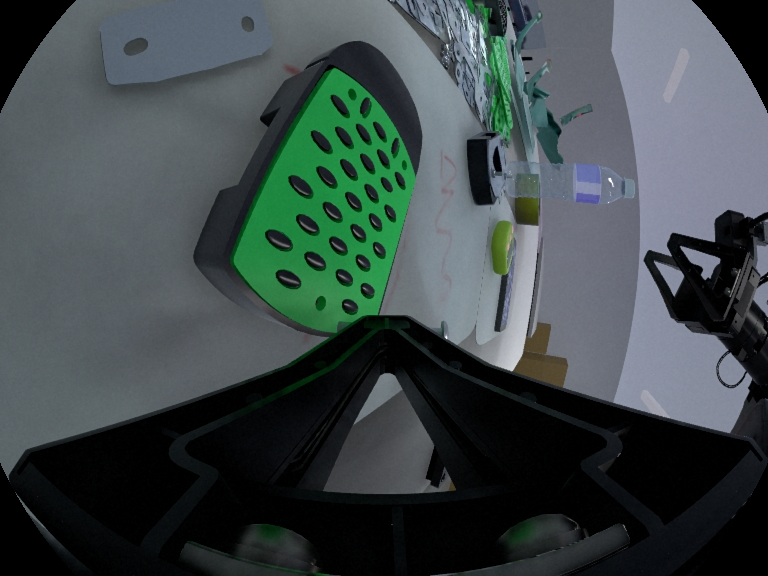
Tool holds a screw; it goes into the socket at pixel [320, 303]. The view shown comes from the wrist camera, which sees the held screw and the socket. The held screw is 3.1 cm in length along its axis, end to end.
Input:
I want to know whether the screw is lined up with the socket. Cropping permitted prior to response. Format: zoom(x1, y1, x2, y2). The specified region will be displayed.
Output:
zoom(280, 260, 380, 360)
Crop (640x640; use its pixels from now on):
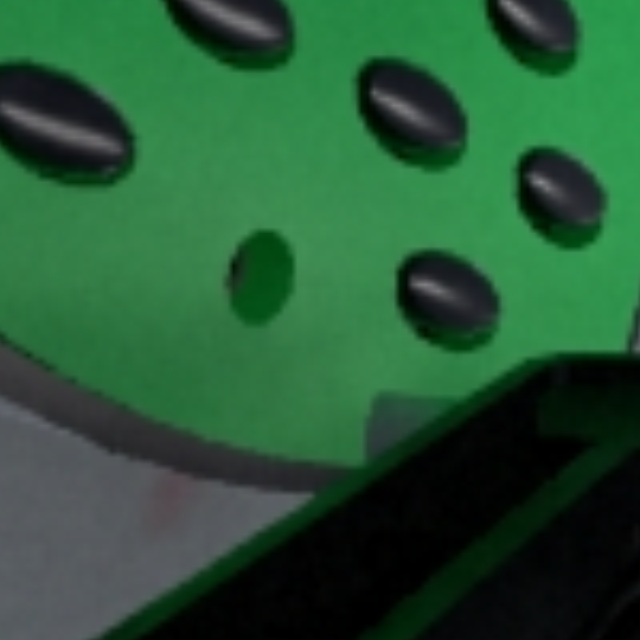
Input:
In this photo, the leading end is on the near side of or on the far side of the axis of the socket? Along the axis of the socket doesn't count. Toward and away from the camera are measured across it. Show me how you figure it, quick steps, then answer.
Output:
Leading end at (377, 433), socket at (261, 277)
Gap along the axis ≈ 4.2 mm
Pushed straight in, it lands at (309, 414)
Its miss has a component of 79.7 px to the far side
Scale that way ≈ 14.8 px/mm
Offset = 79.7 / 14.8 = 5.4 mm
So: far side
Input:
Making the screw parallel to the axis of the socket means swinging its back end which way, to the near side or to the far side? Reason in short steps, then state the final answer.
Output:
If it were straight, the screw would be seen about 51° from end-on
It's seen about 74° from end-on
Its back end leans 74 - 51 = 23° to the far side, so its leading end points to the near side
So: near side
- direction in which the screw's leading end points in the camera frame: [-0.99, -0.05, 0.13]
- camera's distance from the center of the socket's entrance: 8.3 cm
